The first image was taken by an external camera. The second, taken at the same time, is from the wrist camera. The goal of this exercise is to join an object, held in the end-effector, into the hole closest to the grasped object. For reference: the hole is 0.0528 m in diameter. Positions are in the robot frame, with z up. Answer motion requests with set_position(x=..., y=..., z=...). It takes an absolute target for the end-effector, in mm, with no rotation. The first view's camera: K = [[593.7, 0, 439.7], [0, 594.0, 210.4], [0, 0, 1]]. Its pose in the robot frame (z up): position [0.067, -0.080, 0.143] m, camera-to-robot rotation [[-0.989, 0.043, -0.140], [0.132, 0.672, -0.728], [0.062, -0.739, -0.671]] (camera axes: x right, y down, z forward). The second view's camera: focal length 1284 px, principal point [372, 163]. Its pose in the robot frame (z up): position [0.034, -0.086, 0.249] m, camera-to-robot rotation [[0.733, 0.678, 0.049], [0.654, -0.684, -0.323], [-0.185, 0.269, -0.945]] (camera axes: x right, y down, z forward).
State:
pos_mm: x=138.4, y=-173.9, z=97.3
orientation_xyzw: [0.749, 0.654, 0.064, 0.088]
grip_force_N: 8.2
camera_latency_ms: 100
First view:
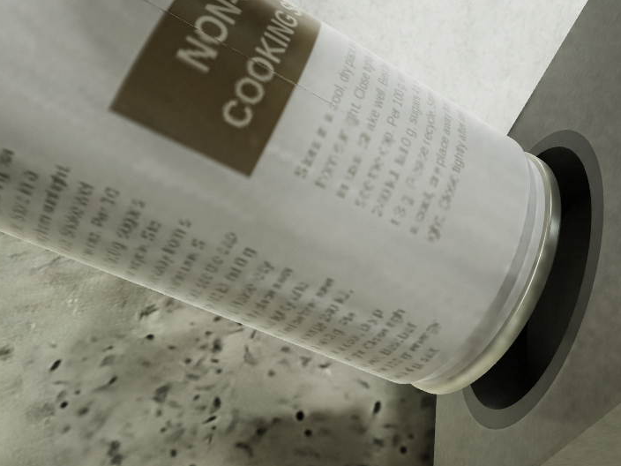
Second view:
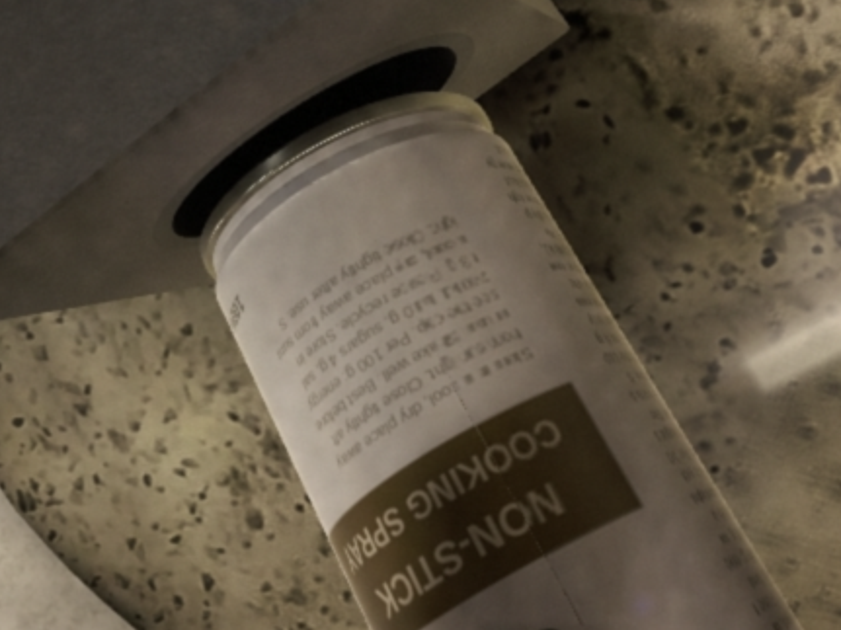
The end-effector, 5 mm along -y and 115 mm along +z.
set_position(x=138.4, y=-178.9, z=212.3)
